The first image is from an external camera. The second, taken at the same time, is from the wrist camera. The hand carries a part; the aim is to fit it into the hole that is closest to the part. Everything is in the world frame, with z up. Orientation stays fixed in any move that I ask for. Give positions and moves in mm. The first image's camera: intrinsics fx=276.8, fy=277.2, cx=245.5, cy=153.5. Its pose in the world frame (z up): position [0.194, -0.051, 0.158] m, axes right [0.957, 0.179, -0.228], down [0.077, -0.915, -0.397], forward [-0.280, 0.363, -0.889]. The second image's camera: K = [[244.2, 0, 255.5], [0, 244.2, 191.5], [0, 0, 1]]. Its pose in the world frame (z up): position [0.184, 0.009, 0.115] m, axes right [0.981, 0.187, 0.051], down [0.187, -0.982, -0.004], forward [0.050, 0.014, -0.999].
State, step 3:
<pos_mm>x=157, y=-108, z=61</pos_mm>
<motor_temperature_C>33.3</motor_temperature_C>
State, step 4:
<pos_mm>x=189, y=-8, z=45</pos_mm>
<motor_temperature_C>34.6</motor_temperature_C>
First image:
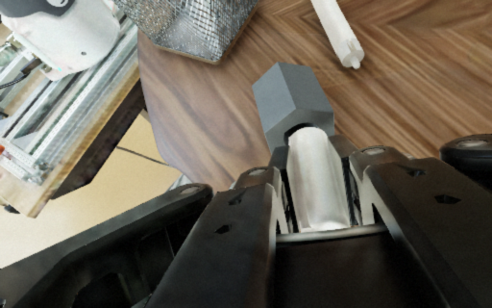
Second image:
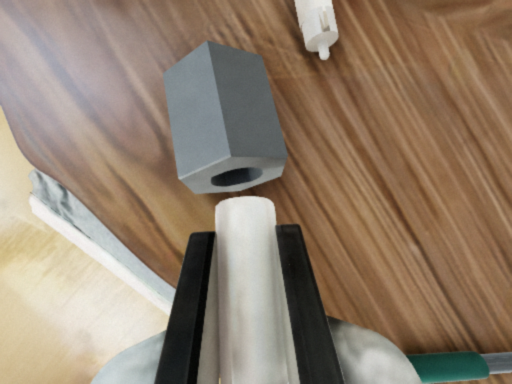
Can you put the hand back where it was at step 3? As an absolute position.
x=157, y=-108, z=61

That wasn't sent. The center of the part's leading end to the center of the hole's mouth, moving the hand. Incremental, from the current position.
x=-4, y=8, z=-13
